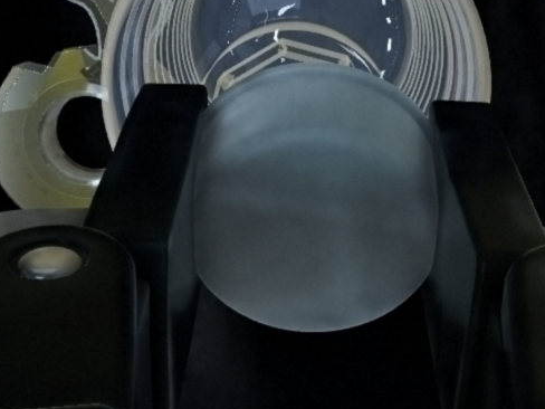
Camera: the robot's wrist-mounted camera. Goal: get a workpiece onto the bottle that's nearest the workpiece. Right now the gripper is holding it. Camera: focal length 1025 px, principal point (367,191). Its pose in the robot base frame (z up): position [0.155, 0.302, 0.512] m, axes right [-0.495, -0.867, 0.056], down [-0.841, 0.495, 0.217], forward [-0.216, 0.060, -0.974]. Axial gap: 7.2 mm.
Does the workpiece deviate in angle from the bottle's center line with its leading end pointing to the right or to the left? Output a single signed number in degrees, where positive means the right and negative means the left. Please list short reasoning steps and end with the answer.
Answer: Leading end at (314,174)
10 mm back along its center line: (313,229)
If it were straight, that would be at (315,194)
The difference has a component of 1.9 px to the left
At about 9.58 px/mm, that's 1.9 / 9.58 = 0.2 mm
Its tail end leans asin(0.2 / 10) = 1° that way, so its leading end points to the right
So: +1
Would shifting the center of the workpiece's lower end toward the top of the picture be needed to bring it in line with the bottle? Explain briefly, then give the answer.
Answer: Leading end at (314,174), bottle at (293,136)
Gap along the axis ≈ 7.2 mm
Pushed straight on, it lands at (314,162)
Its miss has a component of 25.8 px toward the bottom of the picture
Scale that way ≈ 8.24 px/mm
Offset = 25.8 / 8.24 = 3.1 mm
So: yes
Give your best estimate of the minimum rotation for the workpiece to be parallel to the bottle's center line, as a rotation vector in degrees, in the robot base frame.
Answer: [13, 20, 0]
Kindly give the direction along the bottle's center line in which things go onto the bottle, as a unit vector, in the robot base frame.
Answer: [0.00, 0.00, -1.00]
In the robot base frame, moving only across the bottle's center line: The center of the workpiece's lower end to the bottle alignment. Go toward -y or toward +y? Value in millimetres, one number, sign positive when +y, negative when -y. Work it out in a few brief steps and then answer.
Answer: Move to the right ≈ -2.4 mm, along [-0.50, -0.87, 0.00]
Move toward the bottom of the picture ≈ -3.1 mm, along [-0.87, 0.50, 0.00]
y: -2.4 × -0.87 + -3.1 × 0.5 = 0.5 mm
So: +0.5
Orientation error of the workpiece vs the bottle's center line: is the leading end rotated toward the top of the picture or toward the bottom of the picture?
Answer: up
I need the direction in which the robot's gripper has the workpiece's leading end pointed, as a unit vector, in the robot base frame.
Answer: [0.34, -0.21, -0.92]
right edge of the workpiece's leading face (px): (442,174)
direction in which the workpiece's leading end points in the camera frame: [-0.03, -0.59, 0.81]
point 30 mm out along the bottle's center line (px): (289,191)
